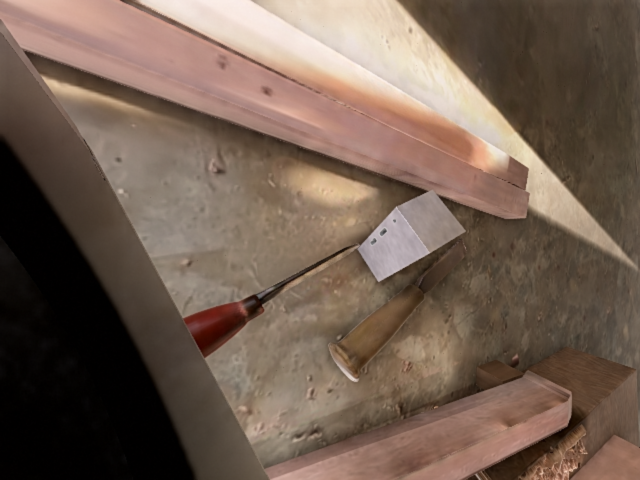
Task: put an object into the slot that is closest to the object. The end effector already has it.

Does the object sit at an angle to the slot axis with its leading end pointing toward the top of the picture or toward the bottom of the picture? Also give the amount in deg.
1 degree up
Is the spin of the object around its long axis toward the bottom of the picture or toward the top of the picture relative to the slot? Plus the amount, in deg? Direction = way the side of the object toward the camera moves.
Hard to tell from this view: somewhere between 24 degrees up and 7 degrees down. A closer look or another angle would help.
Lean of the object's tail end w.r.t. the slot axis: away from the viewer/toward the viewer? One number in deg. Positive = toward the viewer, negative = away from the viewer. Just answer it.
-1
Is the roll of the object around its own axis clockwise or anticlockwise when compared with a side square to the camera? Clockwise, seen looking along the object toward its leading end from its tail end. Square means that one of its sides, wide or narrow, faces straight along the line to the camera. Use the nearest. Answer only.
anticlockwise
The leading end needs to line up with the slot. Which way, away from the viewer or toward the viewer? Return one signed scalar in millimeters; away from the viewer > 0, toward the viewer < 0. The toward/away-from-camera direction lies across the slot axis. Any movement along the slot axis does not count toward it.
0.1
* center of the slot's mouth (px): (383, 232)
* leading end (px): (359, 244)
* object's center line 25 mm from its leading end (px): (334, 257)
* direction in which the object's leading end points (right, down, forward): [0.84, -0.42, 0.34]
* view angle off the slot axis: 55 degrees
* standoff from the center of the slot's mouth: 25.8 mm
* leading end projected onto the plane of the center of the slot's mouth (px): (383, 232)
